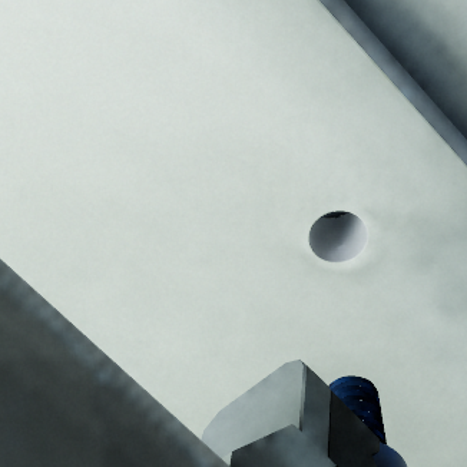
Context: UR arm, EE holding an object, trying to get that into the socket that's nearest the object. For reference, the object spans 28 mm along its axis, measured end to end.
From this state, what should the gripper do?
Tilt the object's tail end 5° farther from the camera, pivoting on its leading end. Shift the object 2.3 mm right and 8.3 mm closer to the camera. Then guide it straight in.
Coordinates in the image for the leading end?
(350, 397)
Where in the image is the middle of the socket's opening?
(338, 237)
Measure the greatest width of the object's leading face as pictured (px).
57 px
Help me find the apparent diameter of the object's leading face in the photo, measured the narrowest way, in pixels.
48 px
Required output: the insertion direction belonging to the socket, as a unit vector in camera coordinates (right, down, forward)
[-0.11, -0.63, 0.77]
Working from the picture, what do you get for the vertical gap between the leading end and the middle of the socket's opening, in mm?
30.0 mm
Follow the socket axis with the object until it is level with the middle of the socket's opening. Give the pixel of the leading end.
(331, 284)
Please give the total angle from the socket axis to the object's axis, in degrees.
5°
